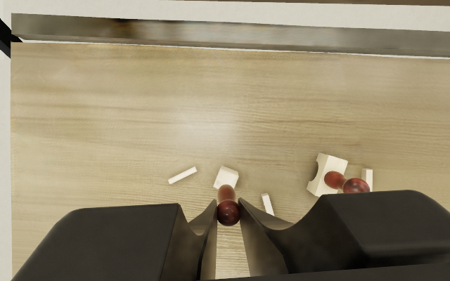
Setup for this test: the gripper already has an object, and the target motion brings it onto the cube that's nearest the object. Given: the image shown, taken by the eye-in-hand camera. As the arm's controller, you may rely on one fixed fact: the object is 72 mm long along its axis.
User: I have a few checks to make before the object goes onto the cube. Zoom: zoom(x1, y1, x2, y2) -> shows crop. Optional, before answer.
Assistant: zoom(160, 130, 270, 240)
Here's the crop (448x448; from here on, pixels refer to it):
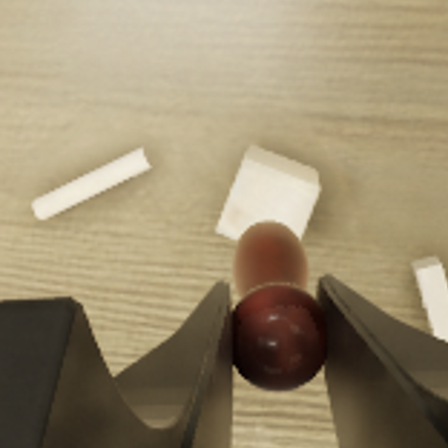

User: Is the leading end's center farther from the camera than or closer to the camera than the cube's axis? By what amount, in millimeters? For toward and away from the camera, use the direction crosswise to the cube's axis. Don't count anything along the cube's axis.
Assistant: closer, 7 mm

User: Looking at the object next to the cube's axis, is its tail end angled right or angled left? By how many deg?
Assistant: right, 3°

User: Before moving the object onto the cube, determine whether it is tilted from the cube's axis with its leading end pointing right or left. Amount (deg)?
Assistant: left, 3°

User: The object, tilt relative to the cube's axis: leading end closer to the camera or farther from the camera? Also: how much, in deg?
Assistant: farther, 6°

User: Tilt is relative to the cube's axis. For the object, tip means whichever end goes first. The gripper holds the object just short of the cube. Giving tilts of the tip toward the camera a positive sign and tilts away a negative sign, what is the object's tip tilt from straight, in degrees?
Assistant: -6°
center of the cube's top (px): [268, 211]
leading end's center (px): [268, 252]
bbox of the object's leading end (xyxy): [235, 219, 301, 286]
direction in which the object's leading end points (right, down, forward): [-0.03, 0.05, 1.00]

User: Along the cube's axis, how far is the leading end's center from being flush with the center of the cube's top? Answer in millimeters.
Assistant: Can't tell exactly at this size: about 44 to 71 mm. A closer look would help.
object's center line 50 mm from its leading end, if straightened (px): [263, 338]
